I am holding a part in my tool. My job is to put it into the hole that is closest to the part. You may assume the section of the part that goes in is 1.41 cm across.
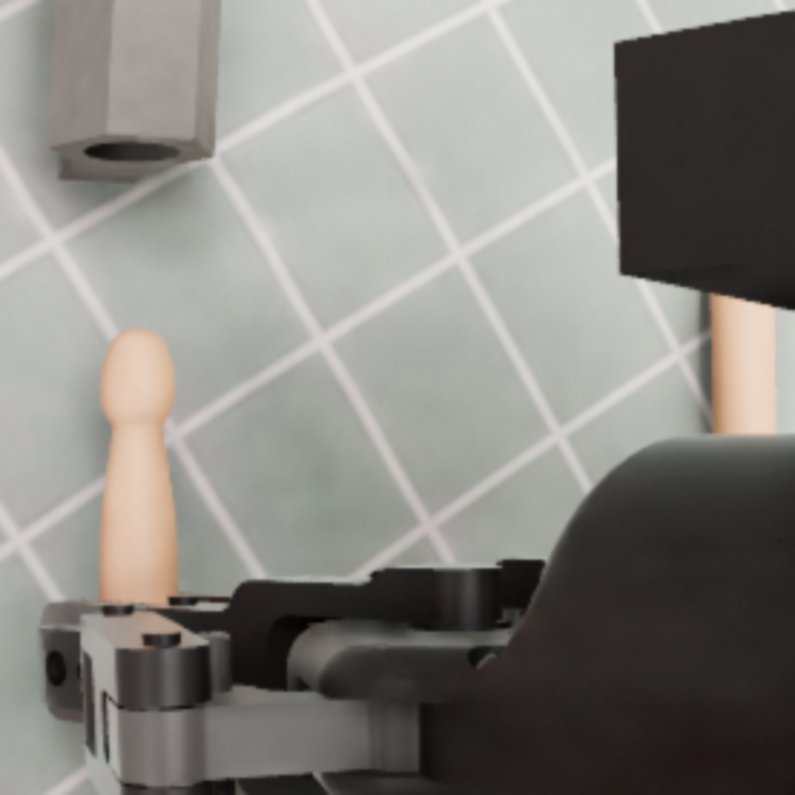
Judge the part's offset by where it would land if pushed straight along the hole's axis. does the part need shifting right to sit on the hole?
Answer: no
